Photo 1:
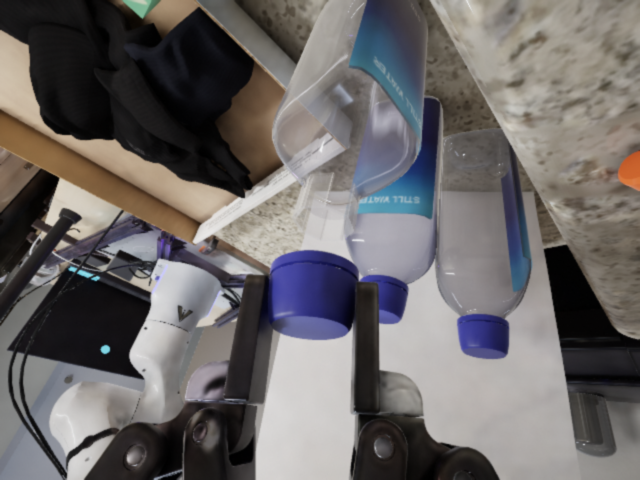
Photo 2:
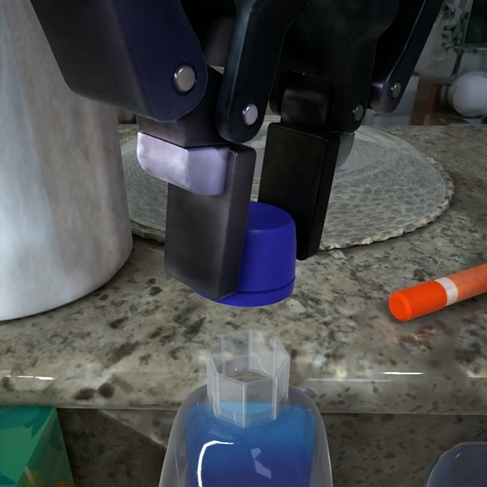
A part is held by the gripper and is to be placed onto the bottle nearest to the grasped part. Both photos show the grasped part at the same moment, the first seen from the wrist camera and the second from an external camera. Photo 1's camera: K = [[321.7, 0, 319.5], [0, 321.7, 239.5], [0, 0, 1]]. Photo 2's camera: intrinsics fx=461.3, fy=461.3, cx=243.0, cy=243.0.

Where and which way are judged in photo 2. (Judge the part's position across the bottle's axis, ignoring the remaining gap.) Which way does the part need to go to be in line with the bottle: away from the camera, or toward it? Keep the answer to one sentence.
It needs to go toward the camera.

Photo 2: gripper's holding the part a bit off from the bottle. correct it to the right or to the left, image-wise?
to the right

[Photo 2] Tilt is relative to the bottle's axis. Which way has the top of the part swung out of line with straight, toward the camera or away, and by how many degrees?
Away from the camera, 6°

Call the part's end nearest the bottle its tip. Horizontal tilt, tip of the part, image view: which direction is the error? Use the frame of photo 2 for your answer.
Left

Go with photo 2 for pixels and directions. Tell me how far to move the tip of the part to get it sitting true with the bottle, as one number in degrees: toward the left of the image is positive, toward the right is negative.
-5°
